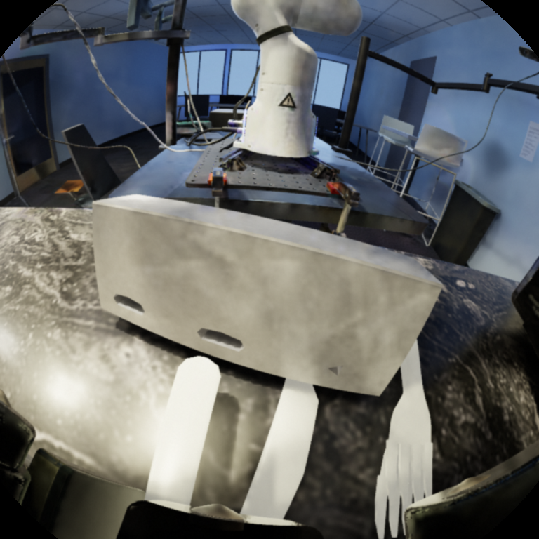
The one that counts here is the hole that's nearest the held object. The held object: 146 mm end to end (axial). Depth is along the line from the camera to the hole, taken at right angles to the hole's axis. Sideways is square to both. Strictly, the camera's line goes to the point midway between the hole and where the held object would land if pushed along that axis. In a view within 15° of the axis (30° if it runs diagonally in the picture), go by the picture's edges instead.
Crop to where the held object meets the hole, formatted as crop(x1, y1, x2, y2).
crop(70, 299, 310, 539)
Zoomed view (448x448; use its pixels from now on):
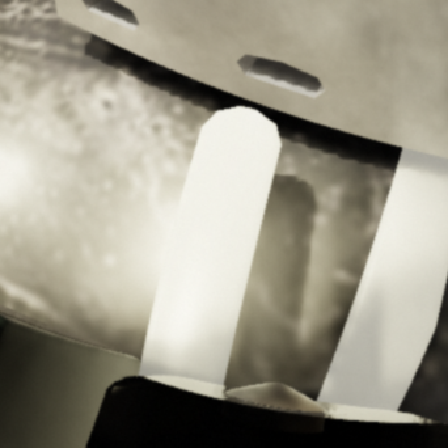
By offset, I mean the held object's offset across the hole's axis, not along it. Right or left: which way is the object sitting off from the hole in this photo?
left
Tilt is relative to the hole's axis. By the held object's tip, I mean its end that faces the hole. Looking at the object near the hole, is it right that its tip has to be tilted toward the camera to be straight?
No
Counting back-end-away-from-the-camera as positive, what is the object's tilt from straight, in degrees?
9 degrees
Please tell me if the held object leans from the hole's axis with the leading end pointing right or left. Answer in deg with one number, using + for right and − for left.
-15
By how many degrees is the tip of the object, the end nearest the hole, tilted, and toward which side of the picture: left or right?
15° to the left
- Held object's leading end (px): (246, 109)
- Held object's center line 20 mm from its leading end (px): (218, 222)
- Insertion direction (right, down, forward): [0.20, -0.34, 0.92]
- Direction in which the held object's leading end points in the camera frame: [0.04, -0.58, 0.82]
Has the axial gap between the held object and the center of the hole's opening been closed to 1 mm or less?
No
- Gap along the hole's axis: 10.7 mm
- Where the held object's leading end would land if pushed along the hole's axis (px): (271, 72)
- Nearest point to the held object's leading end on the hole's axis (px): (256, 111)
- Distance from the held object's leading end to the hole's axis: 1.8 mm
